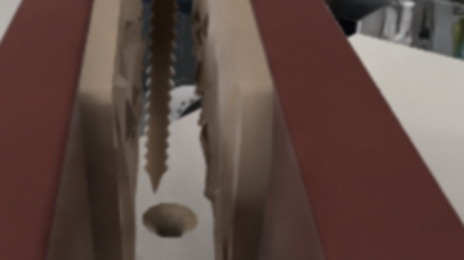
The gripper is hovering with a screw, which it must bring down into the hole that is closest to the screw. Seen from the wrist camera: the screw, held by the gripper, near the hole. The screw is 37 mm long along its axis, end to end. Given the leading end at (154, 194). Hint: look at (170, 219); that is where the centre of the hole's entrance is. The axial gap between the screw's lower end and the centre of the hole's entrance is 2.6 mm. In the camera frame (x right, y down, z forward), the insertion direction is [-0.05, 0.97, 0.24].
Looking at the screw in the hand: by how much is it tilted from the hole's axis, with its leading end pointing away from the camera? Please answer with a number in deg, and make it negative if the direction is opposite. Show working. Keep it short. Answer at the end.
If it were straight, the screw would be seen about 56° from end-on
It's seen about 51° from end-on
Its upper end leans 56 - 51 = 5° towards the camera, so its leading end points away from the camera
Final answer: 5
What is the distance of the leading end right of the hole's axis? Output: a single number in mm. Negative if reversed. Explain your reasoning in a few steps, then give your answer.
Leading end at (154, 194), hole at (170, 219)
Gap along the axis ≈ 2.6 mm
Pushed straight in, it lands at (153, 211)
Its miss has a component of 16.9 px left
Scale that way ≈ 7.16 px/mm
Offset = 16.9 / 7.16 = 2.4 mm
Final answer: -2.4
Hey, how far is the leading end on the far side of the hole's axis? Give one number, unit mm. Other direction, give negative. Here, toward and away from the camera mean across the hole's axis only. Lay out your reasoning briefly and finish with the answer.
Leading end at (154, 194), hole at (170, 219)
Gap along the axis ≈ 2.6 mm
Pushed straight in, it lands at (153, 211)
Its miss has a component of 7.5 px away from the camera
Scale that way ≈ 4.46 px/mm
Offset = 7.5 / 4.46 = 1.7 mm
Final answer: 1.7
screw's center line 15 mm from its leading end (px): (159, 101)
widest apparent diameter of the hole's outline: 47 px
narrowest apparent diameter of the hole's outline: 29 px
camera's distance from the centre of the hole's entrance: 8.5 cm
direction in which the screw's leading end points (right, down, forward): [-0.06, 0.94, 0.33]
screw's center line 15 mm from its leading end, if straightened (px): (159, 95)
